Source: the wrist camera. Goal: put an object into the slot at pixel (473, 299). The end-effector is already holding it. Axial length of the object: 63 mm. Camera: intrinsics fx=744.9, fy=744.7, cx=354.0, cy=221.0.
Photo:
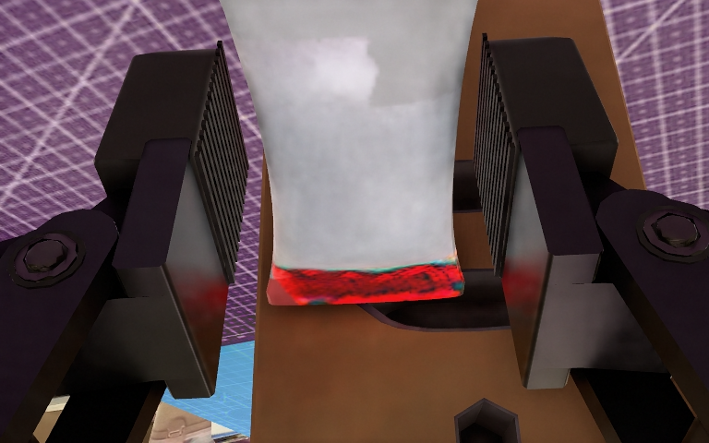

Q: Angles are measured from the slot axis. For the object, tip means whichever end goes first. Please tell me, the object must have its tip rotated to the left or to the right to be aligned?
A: To the left.
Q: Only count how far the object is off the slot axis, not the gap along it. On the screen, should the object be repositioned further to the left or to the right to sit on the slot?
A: It should be repositioned further to the right.
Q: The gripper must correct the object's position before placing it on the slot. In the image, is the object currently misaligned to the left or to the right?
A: To the left
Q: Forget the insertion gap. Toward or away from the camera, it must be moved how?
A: Away from the camera
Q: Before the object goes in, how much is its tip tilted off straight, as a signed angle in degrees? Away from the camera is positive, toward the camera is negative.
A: -10°
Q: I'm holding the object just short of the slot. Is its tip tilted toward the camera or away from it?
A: Toward the camera.
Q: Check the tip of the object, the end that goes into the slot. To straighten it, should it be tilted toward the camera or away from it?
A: Away from it
